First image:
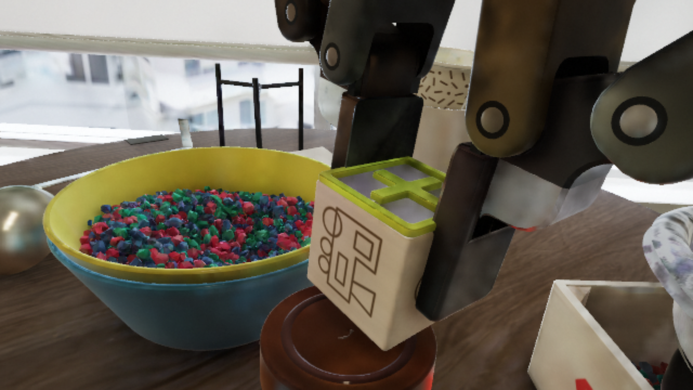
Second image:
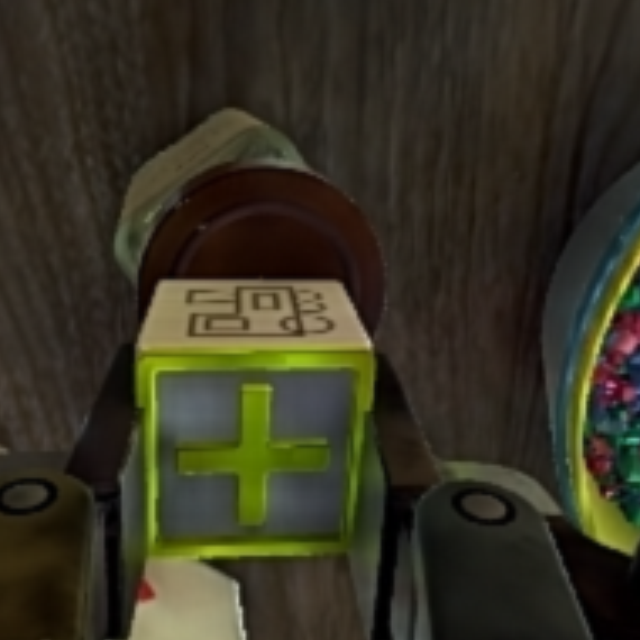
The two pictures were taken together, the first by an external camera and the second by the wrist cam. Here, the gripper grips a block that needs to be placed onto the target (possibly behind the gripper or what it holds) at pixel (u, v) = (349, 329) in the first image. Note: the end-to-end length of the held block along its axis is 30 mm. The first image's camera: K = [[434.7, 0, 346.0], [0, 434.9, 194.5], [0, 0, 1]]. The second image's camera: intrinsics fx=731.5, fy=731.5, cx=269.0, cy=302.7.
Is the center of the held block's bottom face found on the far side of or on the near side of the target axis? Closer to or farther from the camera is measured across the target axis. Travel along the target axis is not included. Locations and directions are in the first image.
far side
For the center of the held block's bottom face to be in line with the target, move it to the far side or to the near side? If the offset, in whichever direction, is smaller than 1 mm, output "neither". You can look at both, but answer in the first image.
near side
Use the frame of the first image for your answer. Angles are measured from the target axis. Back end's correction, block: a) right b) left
b
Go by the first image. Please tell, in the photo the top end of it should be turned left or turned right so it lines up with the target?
left
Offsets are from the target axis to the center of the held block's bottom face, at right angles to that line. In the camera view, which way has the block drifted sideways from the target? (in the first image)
To the right
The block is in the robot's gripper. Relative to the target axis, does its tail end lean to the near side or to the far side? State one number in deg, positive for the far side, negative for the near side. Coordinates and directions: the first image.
-4
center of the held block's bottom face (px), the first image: [386, 291]
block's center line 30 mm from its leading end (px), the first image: [408, 184]
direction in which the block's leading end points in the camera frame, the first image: [-0.12, 0.88, 0.46]
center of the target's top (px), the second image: [264, 298]
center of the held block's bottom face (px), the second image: [249, 365]
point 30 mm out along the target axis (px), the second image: [293, 363]
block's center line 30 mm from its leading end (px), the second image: [252, 460]
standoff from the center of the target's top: 10.5 mm
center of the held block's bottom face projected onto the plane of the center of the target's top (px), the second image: [242, 342]
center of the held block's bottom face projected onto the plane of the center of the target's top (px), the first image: [382, 324]
